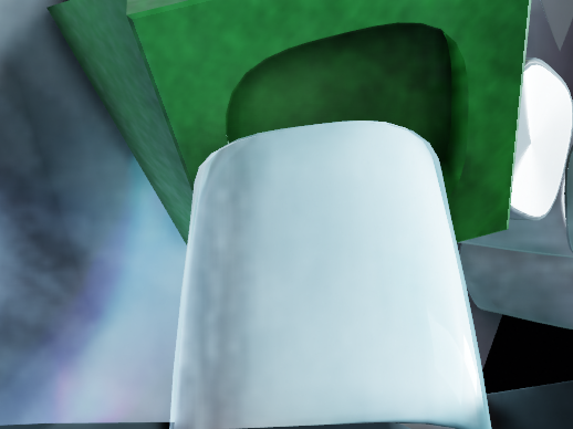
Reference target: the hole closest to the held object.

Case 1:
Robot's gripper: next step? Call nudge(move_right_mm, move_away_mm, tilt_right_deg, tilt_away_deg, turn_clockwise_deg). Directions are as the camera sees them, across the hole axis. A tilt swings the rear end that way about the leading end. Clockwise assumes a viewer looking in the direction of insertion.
nudge(16.8, -11.1, 12, -5, 0)

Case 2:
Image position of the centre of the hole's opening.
[353, 149]

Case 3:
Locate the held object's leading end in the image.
[322, 212]

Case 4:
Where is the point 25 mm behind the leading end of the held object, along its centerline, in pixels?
[325, 273]

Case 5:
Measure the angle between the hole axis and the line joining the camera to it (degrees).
36

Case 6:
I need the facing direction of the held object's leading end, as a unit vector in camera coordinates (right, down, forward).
[-0.03, -0.79, 0.62]

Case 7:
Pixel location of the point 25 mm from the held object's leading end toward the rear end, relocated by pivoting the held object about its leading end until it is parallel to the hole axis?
[340, 263]

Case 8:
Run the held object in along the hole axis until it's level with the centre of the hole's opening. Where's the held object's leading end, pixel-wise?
[316, 194]
